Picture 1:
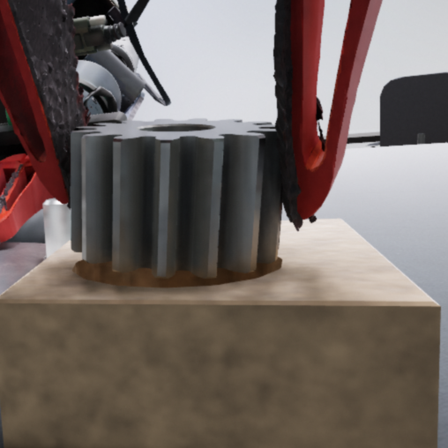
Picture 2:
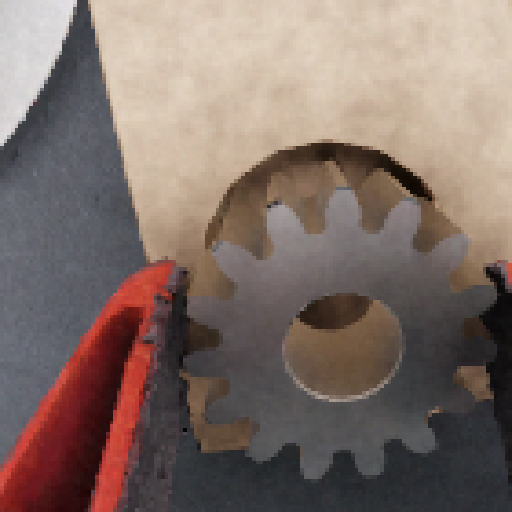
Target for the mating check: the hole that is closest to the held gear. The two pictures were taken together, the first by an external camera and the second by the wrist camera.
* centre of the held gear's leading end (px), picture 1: (170, 247)
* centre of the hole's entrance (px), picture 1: (173, 262)
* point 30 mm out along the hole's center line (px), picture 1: (166, 123)
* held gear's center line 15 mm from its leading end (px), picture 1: (173, 177)
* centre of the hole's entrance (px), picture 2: (328, 269)
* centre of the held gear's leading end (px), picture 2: (330, 287)
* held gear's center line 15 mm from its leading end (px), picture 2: (337, 320)
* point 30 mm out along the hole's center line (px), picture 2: (321, 321)
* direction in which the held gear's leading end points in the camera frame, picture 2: [0.01, -0.06, 1.00]
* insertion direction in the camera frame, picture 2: [0.10, 0.01, 0.99]
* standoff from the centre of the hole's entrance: 4 mm
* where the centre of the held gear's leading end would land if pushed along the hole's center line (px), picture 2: (330, 282)
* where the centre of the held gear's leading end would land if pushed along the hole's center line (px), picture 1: (171, 265)
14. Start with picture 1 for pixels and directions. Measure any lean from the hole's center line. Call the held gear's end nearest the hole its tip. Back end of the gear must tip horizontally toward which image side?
Left
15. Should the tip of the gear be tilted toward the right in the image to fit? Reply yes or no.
yes
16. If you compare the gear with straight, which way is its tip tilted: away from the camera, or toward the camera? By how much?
Away from the camera, 5.4 degrees
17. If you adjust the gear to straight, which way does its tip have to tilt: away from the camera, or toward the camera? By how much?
Toward the camera, 5.4 degrees
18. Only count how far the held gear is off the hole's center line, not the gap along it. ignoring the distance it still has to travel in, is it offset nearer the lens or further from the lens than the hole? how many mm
nearer the lens, 2 mm
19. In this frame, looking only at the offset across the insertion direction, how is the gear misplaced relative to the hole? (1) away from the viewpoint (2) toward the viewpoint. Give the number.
2
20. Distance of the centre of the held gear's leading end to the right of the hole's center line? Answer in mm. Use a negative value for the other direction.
0
